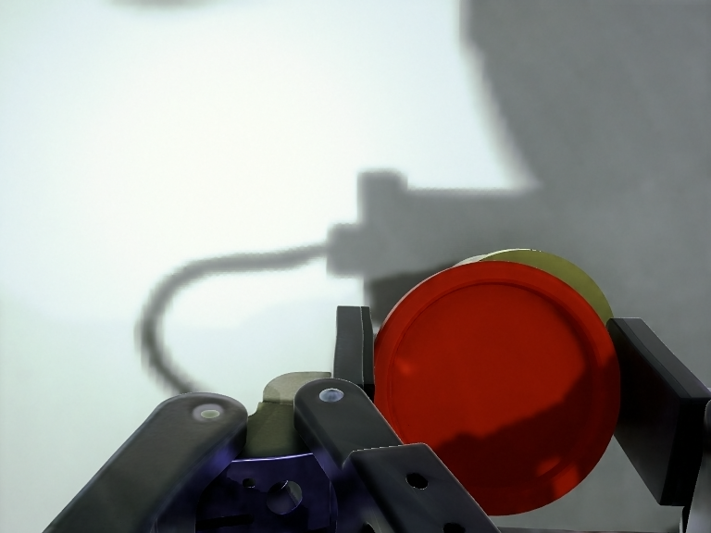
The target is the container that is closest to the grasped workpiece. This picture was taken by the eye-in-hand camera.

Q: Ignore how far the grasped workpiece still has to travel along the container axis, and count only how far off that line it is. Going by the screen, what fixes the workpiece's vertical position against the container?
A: Bring it higher
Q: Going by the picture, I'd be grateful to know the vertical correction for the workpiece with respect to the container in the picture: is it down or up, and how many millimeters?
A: Up, 4 mm
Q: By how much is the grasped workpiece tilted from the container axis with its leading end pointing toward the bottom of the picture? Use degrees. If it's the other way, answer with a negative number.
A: 6.3
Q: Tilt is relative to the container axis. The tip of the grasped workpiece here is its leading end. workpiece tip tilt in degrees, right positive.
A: -2.2
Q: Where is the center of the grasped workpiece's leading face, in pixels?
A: x=488, y=383
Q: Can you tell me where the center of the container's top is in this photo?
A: x=521, y=344
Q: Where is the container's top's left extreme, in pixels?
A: x=426, y=344
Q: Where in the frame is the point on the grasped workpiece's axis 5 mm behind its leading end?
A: x=493, y=386
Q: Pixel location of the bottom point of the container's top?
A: x=520, y=438
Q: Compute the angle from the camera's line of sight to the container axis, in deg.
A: 15.3°
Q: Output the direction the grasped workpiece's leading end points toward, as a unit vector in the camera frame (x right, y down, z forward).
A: [-0.03, 0.04, 1.00]
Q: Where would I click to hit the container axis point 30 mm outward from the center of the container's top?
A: x=552, y=370
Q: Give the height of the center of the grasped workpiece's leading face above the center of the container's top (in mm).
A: 26 mm
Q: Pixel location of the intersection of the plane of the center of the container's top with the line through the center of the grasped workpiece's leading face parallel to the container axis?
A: x=471, y=359
